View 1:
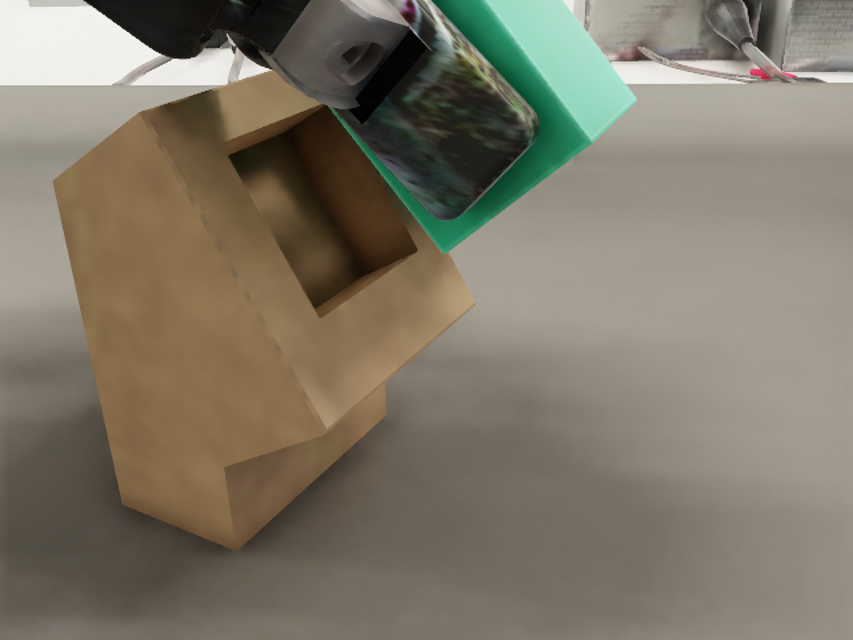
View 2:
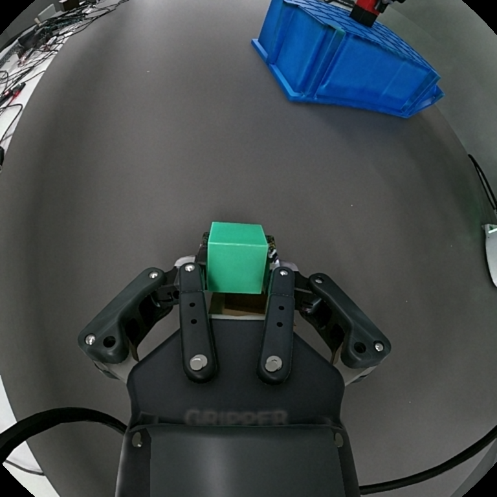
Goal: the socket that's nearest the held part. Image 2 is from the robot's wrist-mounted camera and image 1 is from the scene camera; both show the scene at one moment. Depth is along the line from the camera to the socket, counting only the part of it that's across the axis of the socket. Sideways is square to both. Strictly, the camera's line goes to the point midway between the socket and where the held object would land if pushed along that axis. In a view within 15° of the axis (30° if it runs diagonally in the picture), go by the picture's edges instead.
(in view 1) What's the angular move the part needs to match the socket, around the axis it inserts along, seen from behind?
2 degrees clockwise
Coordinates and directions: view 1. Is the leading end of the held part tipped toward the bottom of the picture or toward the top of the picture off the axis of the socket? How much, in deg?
down, 10°
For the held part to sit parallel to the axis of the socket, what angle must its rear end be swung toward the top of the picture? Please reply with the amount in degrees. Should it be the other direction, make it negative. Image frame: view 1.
-10
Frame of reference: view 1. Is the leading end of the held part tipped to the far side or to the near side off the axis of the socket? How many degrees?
near side, 7°
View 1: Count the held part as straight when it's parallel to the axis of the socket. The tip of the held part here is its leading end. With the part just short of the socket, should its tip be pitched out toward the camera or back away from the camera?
Back away from the camera
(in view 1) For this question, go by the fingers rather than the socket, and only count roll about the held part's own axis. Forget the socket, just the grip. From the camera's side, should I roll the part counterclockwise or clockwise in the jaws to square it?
clockwise
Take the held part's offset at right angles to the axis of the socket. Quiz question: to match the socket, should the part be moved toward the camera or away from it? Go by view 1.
Toward it
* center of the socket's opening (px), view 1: [328, 202]
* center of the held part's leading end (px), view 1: [422, 155]
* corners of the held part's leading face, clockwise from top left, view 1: [322, 101], [404, 68], [505, 201], [443, 256]
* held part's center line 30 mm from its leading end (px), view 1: [536, 57]
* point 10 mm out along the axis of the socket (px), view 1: [364, 182]
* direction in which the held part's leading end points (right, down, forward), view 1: [-0.68, 0.48, 0.55]
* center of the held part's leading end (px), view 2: [233, 278]
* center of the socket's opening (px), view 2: [249, 299]
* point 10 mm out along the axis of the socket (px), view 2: [251, 287]
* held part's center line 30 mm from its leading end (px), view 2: [237, 239]
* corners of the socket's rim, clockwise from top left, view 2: [225, 285], [268, 292], [276, 315], [224, 308]
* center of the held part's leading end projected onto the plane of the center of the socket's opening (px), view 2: [230, 296]
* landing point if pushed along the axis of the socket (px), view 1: [369, 184]
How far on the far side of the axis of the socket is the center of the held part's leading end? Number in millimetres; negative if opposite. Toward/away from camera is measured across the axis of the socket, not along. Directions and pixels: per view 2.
-1.0
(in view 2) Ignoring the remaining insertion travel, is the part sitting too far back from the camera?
No.
